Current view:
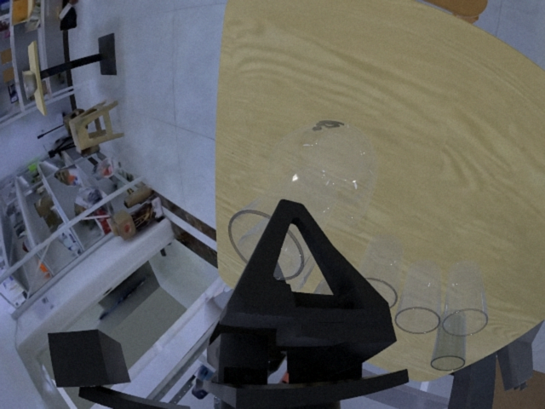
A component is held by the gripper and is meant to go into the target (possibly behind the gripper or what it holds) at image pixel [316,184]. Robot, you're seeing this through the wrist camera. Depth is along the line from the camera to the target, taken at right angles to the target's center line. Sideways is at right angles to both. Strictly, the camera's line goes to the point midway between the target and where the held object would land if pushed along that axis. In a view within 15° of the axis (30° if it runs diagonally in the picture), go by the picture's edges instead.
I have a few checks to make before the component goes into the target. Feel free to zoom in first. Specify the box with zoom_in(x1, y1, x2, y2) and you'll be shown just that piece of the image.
zoom_in(220, 80, 430, 290)
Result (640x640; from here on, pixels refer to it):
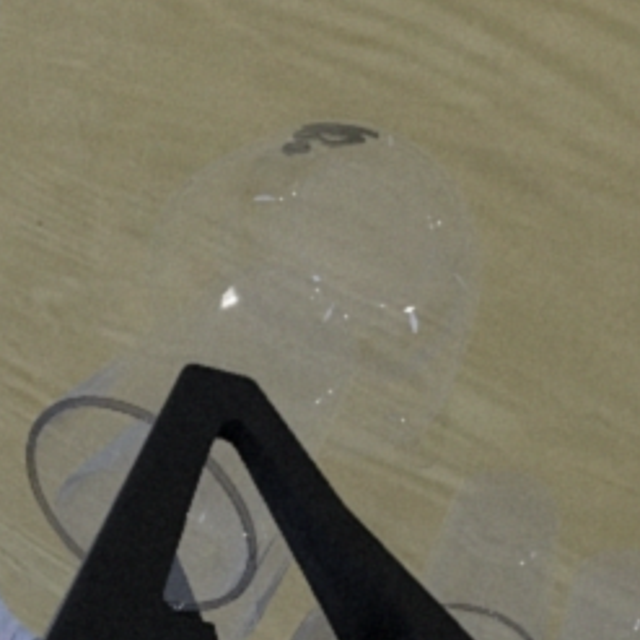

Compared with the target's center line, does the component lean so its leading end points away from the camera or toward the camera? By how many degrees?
Away, 1 degree

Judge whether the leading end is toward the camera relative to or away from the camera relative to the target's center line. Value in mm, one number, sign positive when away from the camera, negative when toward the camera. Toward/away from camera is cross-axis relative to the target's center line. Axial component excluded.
+6.9
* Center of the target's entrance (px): [294, 317]
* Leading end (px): [279, 338]
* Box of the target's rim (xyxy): [152, 154, 458, 453]
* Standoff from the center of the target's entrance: 2.5 mm
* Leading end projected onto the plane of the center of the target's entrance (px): [282, 334]
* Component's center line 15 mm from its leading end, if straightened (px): [257, 364]
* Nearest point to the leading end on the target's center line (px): [290, 321]
